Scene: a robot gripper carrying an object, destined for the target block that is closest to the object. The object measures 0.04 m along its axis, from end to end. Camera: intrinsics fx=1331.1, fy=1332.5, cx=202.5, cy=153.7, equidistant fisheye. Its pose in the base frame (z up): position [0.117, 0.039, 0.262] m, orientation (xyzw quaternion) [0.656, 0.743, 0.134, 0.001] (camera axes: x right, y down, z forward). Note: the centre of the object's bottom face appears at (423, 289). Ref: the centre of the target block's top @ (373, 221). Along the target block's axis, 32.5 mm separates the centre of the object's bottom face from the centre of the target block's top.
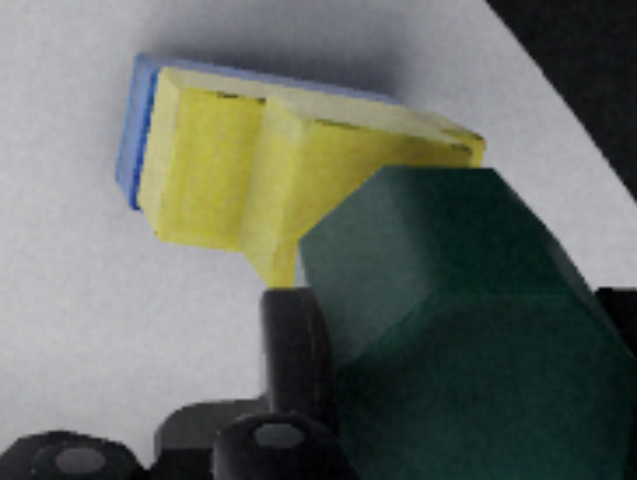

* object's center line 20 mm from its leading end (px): (449, 356)
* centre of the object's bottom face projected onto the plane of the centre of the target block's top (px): (358, 230)

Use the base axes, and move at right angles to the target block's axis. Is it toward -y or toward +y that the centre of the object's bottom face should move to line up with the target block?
+y

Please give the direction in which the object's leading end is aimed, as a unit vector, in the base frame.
[-0.15, 0.14, -0.98]

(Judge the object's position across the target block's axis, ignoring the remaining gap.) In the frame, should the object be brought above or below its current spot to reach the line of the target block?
Above

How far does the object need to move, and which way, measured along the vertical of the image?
1.5 mm toward the top

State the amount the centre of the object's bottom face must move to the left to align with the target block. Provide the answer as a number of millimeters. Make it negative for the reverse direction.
-2.5

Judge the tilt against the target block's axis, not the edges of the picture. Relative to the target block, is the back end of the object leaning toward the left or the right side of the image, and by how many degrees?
Toward the left side, 9 degrees

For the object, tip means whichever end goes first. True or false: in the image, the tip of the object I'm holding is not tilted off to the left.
True

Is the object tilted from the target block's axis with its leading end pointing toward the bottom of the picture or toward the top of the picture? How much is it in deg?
8° up

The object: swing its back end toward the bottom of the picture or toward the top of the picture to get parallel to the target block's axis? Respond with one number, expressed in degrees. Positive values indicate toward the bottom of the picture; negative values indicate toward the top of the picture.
-8

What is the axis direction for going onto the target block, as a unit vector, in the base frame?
[0.00, 0.00, -1.00]
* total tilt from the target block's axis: 12°
